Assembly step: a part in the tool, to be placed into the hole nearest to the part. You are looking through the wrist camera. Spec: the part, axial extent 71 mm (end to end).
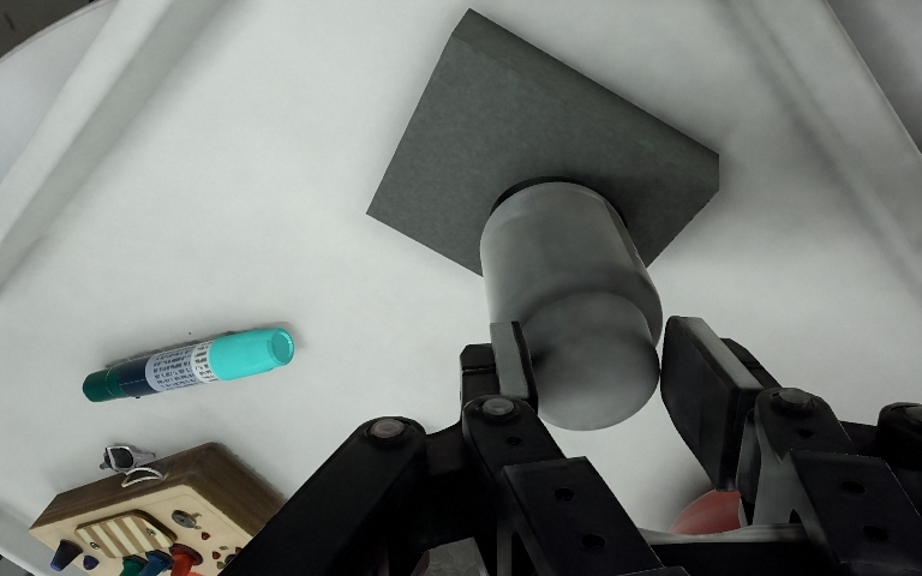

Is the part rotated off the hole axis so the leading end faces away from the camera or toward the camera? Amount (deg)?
14° away

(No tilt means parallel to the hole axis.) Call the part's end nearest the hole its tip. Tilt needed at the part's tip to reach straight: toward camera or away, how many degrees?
Toward, 14°

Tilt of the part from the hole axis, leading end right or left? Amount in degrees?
14° left

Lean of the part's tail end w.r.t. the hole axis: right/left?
right

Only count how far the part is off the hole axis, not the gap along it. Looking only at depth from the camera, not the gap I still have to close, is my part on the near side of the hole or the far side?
It's on the near side.

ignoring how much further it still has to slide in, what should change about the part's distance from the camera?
make it farther
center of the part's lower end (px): (550, 242)
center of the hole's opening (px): (556, 232)
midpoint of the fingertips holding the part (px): (589, 357)
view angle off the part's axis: 27°
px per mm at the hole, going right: 3.1
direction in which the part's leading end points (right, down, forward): [-0.03, -0.49, 0.87]
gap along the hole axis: 10.3 mm
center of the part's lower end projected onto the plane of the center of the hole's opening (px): (555, 223)
